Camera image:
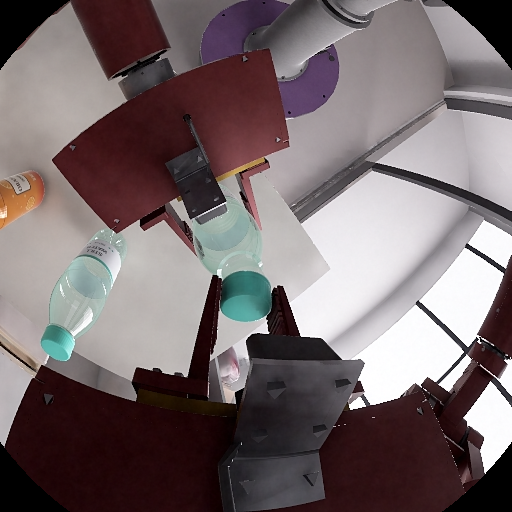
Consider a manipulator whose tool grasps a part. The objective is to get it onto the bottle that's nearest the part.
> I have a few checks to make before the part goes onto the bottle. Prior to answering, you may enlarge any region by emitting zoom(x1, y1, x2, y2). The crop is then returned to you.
zoom(190, 230, 290, 330)
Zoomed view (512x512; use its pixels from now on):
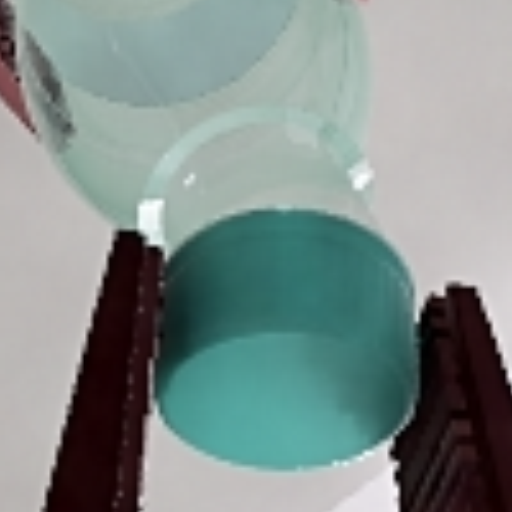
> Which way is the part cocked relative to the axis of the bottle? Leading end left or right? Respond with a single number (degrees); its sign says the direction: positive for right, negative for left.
17
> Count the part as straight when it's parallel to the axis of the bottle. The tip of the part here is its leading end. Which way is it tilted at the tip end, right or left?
right
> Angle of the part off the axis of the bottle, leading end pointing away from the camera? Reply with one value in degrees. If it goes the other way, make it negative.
-8
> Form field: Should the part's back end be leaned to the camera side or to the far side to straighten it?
The back end should be leaned 8° to the camera side.
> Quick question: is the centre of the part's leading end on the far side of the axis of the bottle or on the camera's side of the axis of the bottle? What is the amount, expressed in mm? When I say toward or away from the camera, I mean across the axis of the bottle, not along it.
Far side, 2.2 mm
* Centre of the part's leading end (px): (285, 297)
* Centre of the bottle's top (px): (260, 216)
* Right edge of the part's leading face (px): (411, 275)
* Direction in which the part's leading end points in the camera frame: [-0.03, -0.66, 0.75]
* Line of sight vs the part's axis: 50 deg
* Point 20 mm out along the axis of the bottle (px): (295, 301)
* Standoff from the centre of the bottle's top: 16.0 mm
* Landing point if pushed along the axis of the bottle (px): (258, 231)
